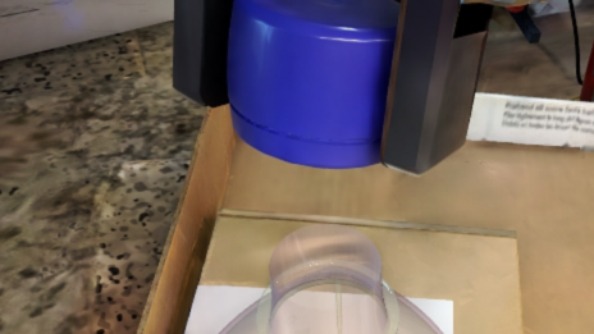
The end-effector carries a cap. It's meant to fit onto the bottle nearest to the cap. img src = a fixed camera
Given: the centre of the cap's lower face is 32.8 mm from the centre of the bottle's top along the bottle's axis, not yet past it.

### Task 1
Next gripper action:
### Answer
Tilt the cap's top 6 degrees left and 17 degrees closer to the camera, pivoting on its bottom. Move the cap 3 mm closer to the camera. Then slide it straight on.

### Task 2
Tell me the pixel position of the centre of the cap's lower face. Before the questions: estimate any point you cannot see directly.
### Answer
(322, 131)

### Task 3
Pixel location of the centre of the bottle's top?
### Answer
(326, 264)

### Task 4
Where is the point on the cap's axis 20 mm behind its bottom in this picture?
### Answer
(330, 13)

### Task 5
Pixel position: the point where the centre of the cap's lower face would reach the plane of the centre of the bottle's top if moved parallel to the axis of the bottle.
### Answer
(328, 251)
